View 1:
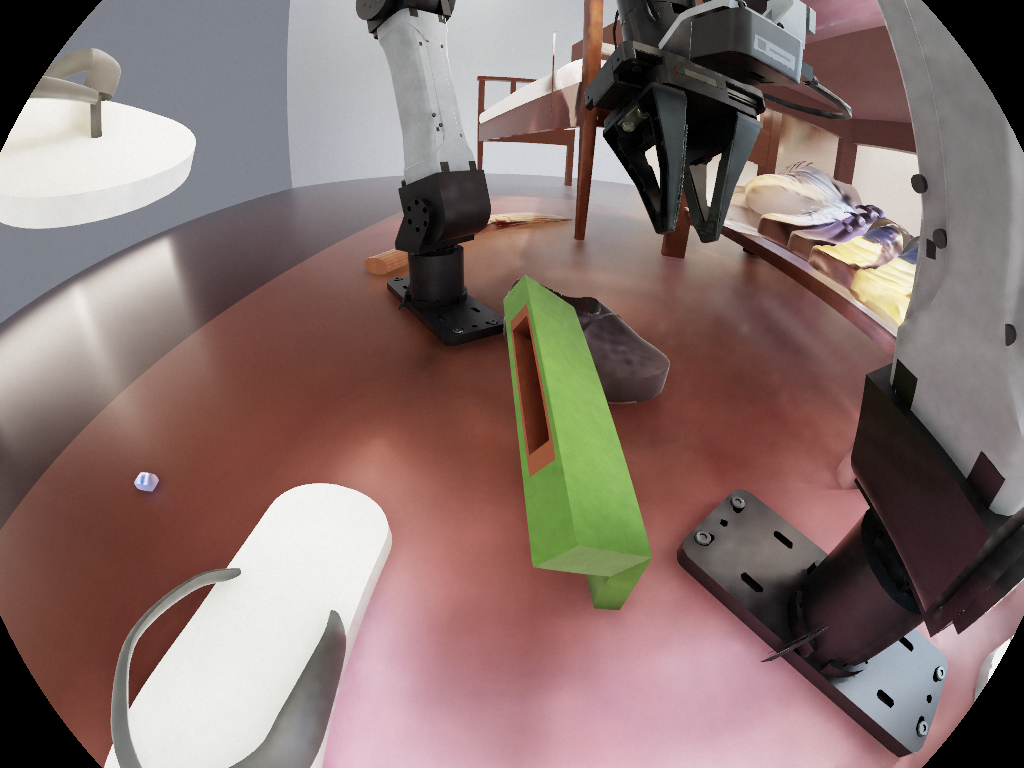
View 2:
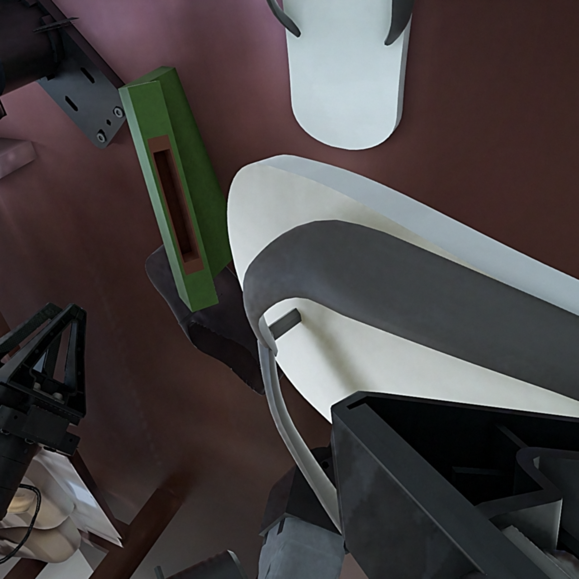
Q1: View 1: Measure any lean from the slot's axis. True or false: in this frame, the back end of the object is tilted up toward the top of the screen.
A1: False
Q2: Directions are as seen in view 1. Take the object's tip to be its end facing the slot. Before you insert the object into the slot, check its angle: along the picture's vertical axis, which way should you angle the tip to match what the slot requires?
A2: Down
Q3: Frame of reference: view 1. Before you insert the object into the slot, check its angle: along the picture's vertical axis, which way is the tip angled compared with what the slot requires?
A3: Up
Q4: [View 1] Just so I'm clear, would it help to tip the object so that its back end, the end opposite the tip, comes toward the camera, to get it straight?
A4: Yes
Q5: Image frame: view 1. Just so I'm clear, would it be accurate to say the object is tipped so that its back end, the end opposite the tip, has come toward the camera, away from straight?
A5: No
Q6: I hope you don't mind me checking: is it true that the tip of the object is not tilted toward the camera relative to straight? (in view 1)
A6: No
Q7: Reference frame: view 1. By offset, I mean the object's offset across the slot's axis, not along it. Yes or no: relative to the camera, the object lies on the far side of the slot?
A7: No
